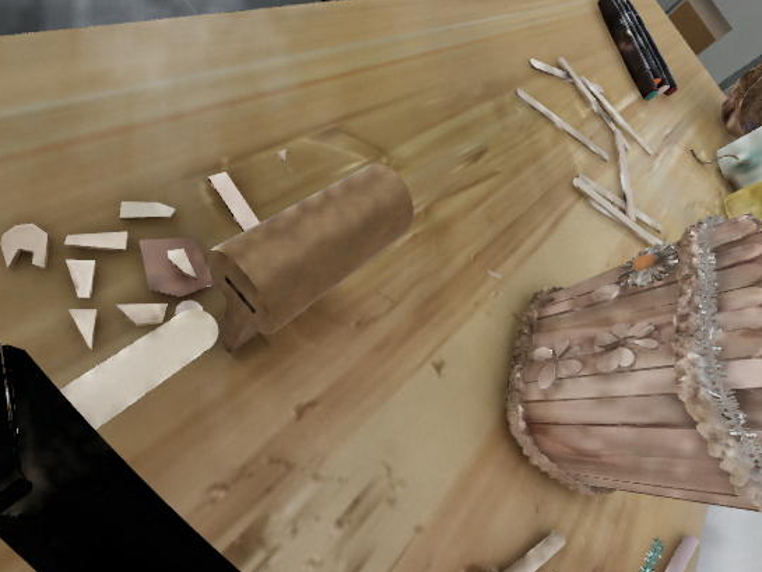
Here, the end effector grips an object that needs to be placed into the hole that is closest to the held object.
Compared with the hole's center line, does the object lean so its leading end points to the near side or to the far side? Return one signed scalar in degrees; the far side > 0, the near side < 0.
-0.6

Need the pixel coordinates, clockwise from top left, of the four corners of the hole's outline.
(225, 274), (255, 310), (254, 314), (224, 279)

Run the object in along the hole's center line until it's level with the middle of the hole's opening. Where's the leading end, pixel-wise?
(239, 302)

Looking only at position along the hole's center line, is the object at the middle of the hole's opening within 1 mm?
No

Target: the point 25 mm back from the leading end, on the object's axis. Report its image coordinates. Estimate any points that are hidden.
(106, 390)

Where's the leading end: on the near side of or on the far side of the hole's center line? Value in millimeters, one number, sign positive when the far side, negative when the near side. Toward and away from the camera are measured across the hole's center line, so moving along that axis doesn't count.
3.7

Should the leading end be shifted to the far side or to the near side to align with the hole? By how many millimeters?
Near side, 3.7 mm

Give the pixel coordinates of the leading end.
(213, 318)

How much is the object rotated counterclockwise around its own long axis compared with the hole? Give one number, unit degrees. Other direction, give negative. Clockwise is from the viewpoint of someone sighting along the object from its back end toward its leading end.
-10.4

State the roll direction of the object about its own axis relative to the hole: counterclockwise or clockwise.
Clockwise

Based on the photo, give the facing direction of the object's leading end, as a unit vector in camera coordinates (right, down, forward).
[0.66, -0.59, 0.46]
